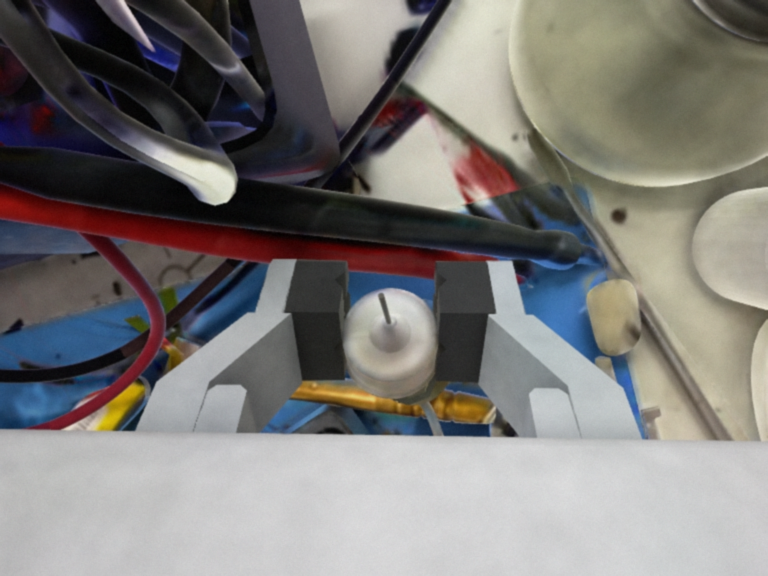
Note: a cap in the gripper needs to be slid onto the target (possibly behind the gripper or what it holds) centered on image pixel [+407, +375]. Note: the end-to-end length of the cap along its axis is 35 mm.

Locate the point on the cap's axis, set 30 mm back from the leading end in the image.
(387, 301)
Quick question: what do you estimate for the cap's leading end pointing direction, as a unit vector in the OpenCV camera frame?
[0.03, 0.35, 0.94]
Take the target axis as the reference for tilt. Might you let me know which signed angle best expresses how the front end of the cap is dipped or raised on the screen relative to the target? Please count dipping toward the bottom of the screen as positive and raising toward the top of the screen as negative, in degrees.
+25.9°
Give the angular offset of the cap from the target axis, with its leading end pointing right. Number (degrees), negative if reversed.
-4.7
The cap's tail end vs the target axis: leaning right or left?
right
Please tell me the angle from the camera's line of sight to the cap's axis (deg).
14.0 degrees
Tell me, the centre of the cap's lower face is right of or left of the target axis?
left
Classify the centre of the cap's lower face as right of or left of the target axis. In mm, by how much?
left, 2 mm
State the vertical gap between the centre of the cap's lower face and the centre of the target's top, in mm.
14 mm
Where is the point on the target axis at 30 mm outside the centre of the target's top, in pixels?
(392, 418)
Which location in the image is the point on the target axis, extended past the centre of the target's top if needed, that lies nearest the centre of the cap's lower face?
(401, 392)
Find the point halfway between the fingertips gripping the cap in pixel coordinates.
(391, 281)
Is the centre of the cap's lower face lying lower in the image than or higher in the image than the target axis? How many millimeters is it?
higher, 9 mm
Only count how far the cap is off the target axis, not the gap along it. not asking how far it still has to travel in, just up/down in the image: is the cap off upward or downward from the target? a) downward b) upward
b
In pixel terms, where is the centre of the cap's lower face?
(391, 349)
